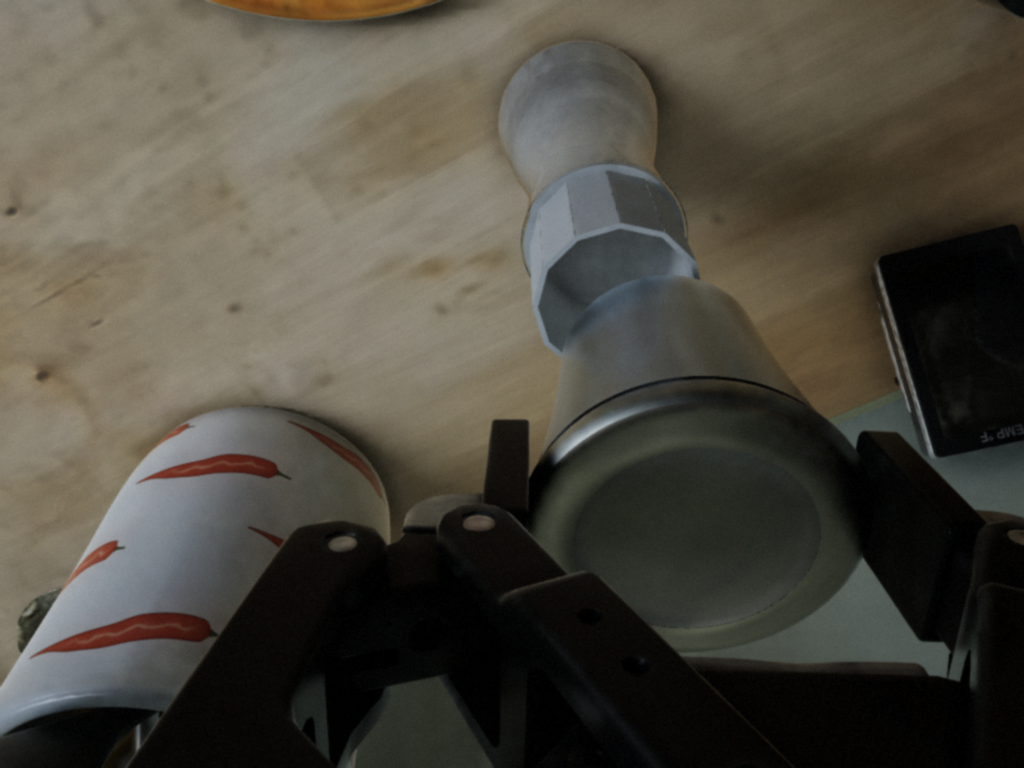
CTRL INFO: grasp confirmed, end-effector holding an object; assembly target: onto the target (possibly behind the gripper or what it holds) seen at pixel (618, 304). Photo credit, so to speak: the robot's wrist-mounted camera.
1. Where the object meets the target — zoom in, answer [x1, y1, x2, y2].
[430, 120, 980, 670]
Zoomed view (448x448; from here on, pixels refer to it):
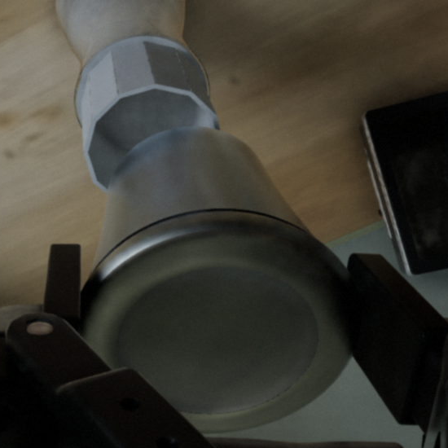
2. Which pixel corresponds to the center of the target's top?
[153, 150]
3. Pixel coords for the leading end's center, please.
[186, 198]
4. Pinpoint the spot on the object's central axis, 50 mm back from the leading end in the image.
[208, 307]
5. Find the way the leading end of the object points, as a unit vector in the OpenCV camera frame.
[0.04, -0.55, 0.84]
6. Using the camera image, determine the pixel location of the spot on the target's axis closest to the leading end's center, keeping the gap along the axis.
[157, 165]
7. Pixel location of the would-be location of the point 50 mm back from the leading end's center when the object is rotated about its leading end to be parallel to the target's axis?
[216, 303]
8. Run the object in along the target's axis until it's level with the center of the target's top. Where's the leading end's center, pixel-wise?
[182, 182]
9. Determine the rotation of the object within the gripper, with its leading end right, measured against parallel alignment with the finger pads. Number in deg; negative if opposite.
1
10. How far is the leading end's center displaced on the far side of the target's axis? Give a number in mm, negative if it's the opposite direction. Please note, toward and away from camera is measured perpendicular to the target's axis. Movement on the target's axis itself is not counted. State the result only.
13.4
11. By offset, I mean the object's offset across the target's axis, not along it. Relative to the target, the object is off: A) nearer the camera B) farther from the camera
B
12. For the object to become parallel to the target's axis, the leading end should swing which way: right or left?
left
